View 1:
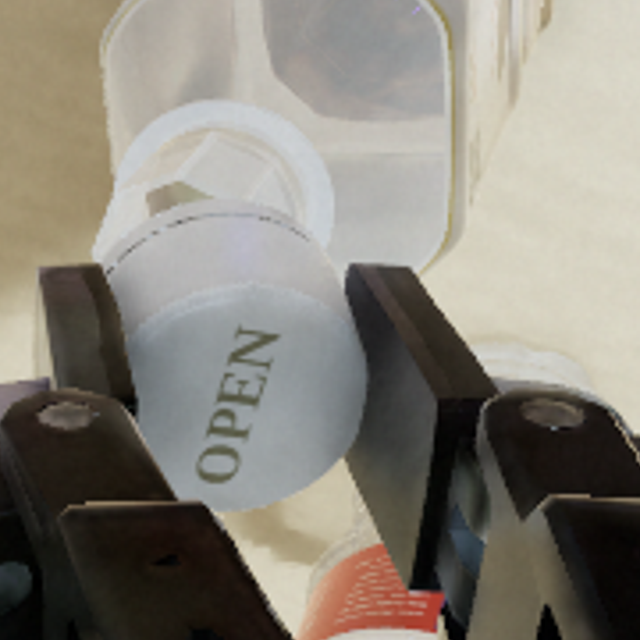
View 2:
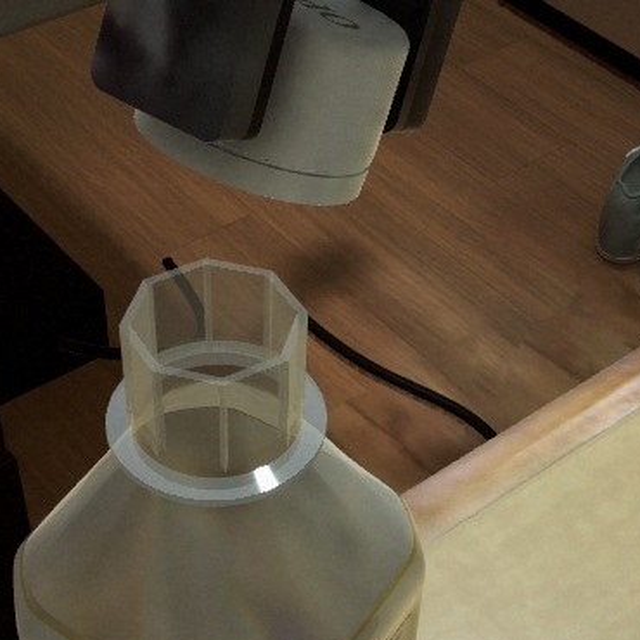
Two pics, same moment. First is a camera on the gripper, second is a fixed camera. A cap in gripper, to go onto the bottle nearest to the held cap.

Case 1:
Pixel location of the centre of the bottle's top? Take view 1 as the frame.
(180, 260)
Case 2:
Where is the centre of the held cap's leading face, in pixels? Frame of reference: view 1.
(209, 316)
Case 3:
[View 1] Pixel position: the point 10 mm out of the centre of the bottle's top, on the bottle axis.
(158, 289)
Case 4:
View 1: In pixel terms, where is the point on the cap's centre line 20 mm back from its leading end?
(235, 400)
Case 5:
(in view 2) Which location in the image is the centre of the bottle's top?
(214, 318)
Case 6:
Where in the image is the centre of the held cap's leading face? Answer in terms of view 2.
(248, 153)
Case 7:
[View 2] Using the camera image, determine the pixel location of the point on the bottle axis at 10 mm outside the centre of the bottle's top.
(213, 262)
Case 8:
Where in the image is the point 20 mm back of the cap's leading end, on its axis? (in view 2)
(297, 5)
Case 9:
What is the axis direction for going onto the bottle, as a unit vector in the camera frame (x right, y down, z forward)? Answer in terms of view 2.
[-0.04, 0.69, 0.73]
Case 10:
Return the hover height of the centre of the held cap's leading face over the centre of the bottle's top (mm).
21.0 mm
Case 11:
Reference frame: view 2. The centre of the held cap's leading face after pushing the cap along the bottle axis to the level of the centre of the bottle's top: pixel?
(248, 275)
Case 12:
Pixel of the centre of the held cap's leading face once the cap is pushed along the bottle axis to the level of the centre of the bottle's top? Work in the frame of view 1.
(253, 251)
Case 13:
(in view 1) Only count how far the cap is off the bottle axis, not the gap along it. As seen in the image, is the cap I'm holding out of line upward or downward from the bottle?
upward
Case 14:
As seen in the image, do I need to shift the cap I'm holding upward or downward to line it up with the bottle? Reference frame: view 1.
downward
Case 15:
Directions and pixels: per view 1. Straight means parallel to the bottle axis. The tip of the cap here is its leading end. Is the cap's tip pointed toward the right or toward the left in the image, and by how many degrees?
Toward the left, 24°
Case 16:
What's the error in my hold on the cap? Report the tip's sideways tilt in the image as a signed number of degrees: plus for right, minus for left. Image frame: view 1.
-24°
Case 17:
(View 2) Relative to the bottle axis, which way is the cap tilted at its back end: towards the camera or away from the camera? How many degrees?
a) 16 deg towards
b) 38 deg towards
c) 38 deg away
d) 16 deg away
d
